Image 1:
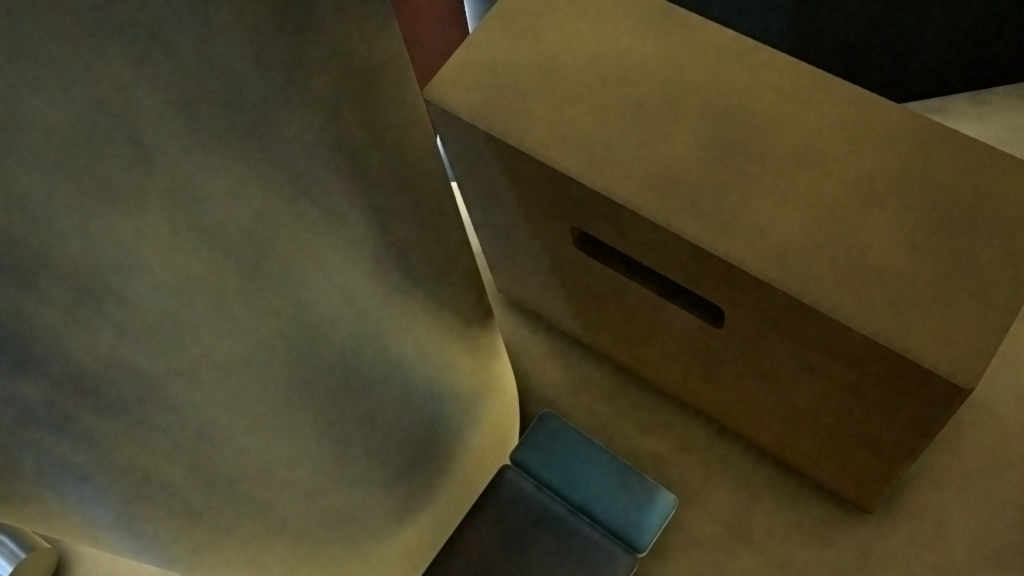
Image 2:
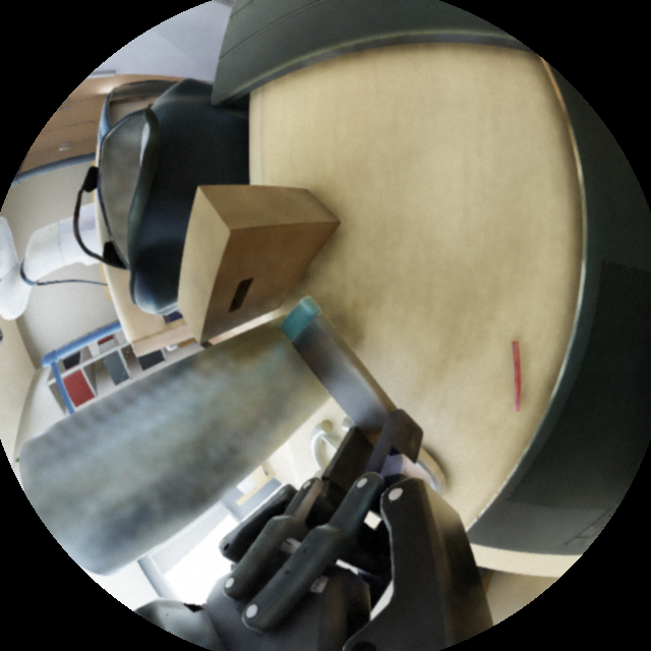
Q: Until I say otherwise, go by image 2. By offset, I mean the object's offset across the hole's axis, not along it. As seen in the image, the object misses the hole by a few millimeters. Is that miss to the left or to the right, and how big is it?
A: To the right, 17.7 mm
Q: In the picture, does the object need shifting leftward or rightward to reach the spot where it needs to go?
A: It needs shifting leftward.
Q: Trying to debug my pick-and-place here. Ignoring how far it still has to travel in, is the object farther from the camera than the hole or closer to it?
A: Farther
